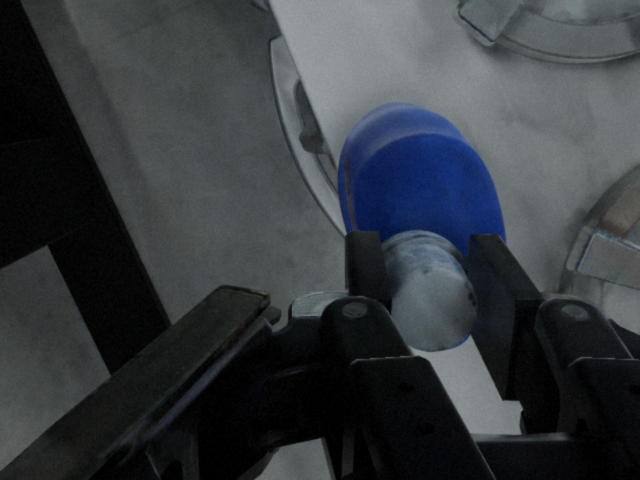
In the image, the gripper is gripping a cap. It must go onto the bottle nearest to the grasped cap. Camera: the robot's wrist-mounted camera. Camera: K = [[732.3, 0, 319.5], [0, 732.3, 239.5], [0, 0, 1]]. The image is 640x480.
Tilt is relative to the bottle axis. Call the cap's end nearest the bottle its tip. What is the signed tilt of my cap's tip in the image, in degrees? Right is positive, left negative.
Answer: -4.3°

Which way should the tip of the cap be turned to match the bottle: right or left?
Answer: Right

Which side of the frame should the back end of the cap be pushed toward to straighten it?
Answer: Left

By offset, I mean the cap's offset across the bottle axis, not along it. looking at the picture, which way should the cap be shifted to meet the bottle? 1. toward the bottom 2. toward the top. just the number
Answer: 2

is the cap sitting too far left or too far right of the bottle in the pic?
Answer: too far left
